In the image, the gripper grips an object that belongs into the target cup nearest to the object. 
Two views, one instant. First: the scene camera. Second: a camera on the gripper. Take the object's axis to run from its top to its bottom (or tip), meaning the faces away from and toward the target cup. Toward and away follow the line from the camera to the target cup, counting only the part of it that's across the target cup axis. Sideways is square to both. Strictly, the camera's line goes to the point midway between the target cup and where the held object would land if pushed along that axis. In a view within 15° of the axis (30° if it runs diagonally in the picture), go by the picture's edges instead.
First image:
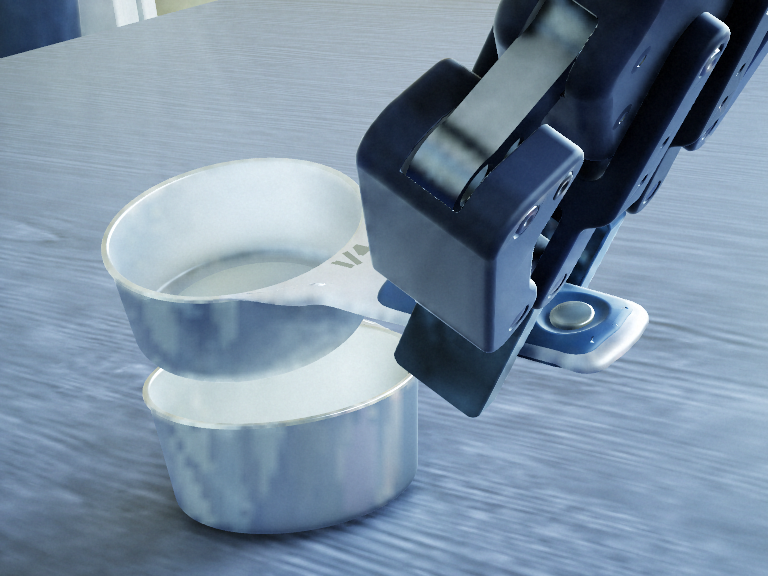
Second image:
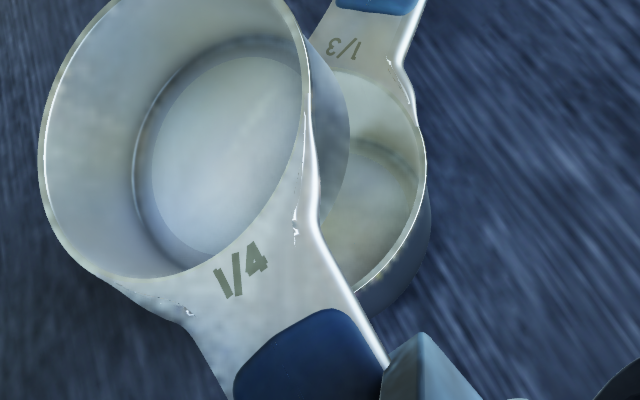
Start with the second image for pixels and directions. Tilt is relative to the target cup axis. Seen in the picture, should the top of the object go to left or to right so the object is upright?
right
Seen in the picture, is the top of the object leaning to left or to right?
left
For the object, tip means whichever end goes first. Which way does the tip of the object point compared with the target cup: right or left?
Right
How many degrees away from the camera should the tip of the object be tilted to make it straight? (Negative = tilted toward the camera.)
-6°
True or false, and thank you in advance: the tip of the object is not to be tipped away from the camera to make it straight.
True
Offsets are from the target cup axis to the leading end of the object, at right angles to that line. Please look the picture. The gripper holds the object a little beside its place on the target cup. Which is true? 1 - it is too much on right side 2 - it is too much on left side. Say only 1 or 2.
2
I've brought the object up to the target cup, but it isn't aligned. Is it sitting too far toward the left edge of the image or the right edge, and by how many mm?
The left edge, 4.6 mm
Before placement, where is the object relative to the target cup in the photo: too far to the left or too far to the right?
It's too far to the left.
